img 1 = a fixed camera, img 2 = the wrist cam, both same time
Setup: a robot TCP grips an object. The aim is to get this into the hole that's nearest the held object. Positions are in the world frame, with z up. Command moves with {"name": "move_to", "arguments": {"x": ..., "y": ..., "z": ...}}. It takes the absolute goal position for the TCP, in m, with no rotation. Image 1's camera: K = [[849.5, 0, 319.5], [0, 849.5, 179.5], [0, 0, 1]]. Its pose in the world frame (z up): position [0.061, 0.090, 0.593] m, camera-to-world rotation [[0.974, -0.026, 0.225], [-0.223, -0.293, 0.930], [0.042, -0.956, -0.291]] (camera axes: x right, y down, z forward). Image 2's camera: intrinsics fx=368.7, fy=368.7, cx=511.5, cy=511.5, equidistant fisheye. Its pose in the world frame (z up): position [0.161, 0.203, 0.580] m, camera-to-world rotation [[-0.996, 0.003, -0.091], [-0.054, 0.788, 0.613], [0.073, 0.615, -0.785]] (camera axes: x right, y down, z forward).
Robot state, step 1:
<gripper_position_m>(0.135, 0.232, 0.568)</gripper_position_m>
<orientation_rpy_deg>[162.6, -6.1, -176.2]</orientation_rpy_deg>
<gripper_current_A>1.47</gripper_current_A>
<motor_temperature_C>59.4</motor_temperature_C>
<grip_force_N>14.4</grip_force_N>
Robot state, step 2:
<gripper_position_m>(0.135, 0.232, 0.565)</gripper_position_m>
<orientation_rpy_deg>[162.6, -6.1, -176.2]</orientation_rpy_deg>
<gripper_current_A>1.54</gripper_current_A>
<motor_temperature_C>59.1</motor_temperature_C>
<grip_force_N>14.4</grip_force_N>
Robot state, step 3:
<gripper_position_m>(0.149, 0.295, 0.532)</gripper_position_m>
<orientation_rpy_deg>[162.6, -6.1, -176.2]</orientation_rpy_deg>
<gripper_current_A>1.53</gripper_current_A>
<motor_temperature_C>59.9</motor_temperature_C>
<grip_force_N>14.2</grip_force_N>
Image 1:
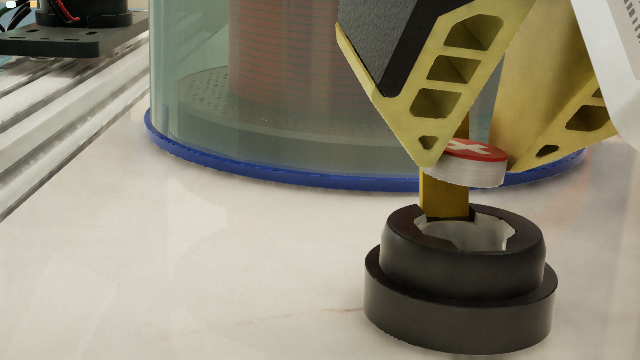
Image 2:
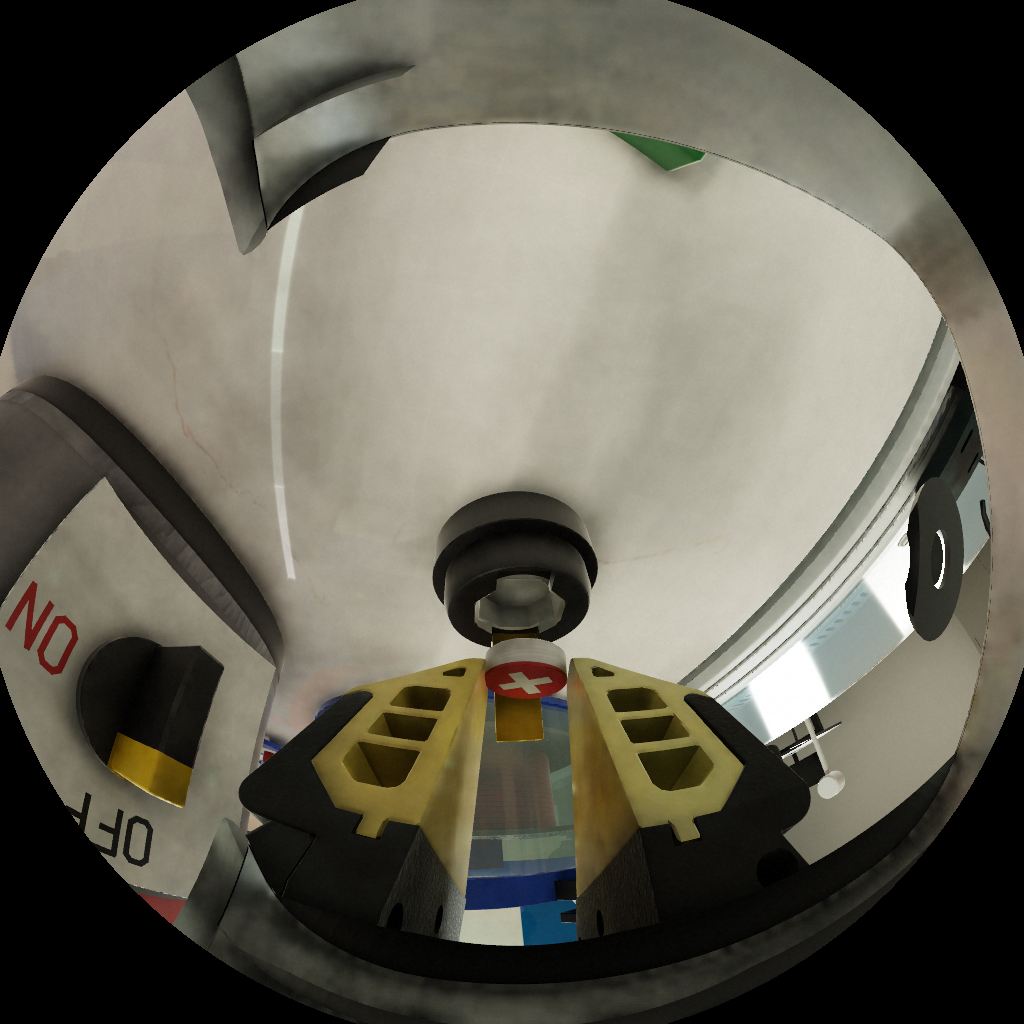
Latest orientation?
[162.6, -6.1, -176.2]
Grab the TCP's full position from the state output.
(0.149, 0.295, 0.532)
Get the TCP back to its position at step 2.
{"name": "move_to", "arguments": {"x": 0.135, "y": 0.232, "z": 0.565}}
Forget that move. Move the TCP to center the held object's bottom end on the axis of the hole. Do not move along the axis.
{"name": "move_to", "arguments": {"x": 0.150, "y": 0.290, "z": 0.532}}
